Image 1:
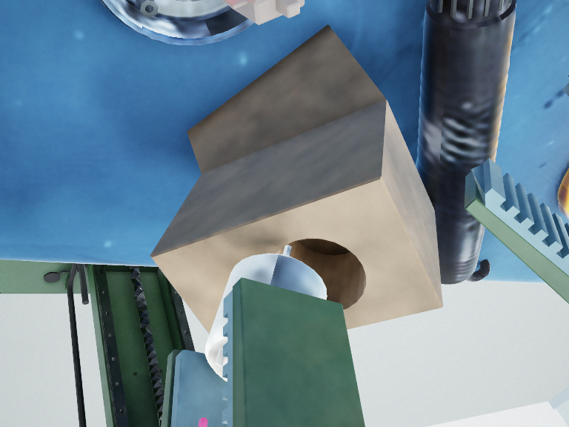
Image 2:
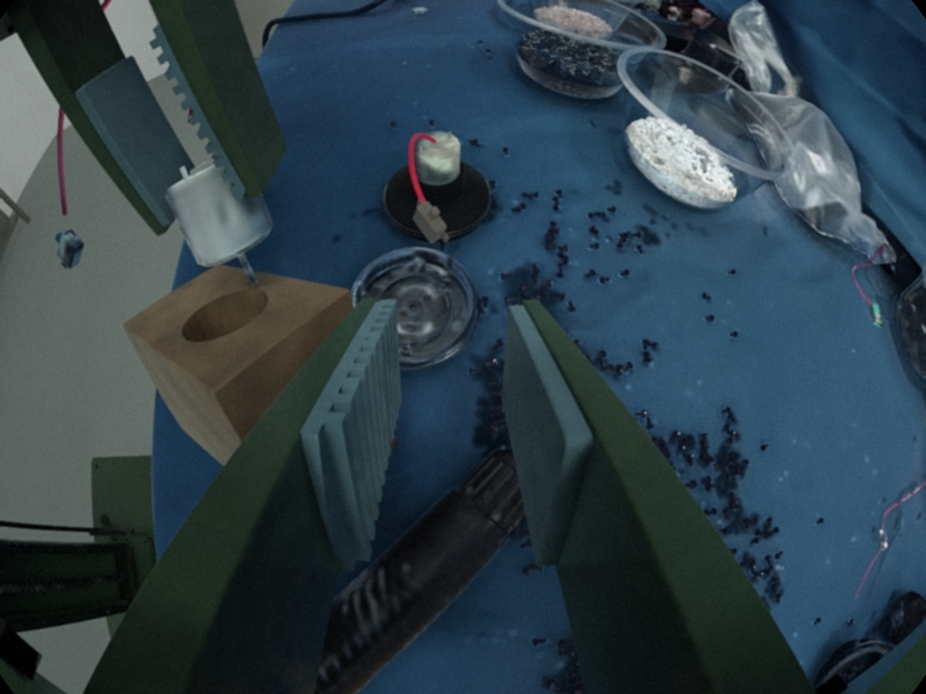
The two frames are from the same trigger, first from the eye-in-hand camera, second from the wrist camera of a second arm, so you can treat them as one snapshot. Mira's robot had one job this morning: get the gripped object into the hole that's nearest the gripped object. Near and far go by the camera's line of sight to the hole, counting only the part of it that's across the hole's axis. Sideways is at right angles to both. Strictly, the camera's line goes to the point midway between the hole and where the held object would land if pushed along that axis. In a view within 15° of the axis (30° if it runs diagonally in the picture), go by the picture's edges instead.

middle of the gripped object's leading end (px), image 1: (288, 247)
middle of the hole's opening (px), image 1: (317, 277)
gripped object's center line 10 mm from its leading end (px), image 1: (280, 276)
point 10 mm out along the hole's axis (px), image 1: (312, 302)
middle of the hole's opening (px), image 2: (224, 313)
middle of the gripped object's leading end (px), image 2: (254, 283)
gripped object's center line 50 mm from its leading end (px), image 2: (186, 122)
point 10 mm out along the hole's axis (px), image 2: (212, 280)
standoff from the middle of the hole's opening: 2 mm
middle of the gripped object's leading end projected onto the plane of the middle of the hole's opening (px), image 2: (256, 289)
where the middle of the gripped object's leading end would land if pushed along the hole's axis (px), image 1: (289, 242)
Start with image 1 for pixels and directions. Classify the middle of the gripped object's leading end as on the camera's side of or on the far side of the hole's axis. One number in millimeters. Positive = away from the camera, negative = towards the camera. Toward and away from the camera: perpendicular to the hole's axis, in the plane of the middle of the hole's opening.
-10
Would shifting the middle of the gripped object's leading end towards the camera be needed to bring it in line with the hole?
no
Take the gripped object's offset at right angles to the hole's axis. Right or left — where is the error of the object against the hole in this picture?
Left
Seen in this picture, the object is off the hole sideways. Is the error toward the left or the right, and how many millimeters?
Toward the left, 9 mm
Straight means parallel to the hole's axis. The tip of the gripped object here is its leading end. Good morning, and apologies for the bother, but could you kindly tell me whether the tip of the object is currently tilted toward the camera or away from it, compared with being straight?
Toward
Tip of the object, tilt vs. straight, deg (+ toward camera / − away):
8°
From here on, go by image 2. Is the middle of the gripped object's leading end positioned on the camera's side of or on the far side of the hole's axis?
far side
